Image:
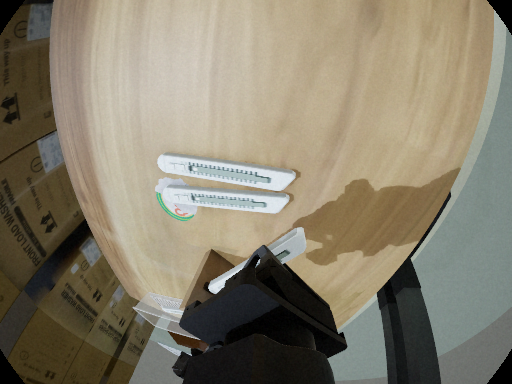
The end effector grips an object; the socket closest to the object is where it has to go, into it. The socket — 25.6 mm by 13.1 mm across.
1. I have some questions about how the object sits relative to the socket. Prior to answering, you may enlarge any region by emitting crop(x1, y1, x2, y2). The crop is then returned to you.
crop(170, 250, 270, 350)
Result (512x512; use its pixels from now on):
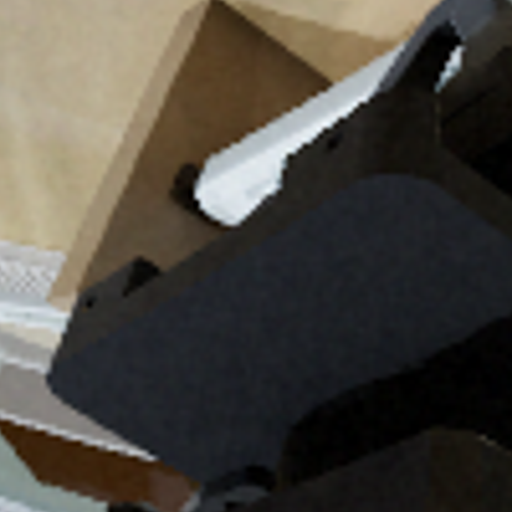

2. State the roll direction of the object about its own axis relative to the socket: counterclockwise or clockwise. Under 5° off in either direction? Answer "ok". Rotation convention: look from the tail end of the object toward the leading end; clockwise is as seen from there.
ok

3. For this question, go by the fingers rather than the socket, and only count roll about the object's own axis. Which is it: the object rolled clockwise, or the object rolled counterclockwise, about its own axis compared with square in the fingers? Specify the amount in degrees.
counterclockwise, 6°

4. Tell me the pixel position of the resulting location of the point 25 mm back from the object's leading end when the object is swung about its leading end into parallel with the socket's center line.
[276, 181]

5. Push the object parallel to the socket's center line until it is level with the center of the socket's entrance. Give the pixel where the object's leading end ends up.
[207, 207]

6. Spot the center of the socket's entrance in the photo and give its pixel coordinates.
[213, 202]

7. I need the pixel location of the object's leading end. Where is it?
[220, 202]

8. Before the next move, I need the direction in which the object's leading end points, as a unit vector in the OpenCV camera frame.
[-0.66, 0.58, 0.47]

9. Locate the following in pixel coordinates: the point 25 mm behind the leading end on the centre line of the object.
[274, 175]

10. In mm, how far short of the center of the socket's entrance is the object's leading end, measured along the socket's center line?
6.1 mm

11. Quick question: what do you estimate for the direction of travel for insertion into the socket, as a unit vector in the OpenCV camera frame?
[-0.68, 0.53, 0.50]

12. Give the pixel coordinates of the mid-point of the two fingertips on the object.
[507, 34]
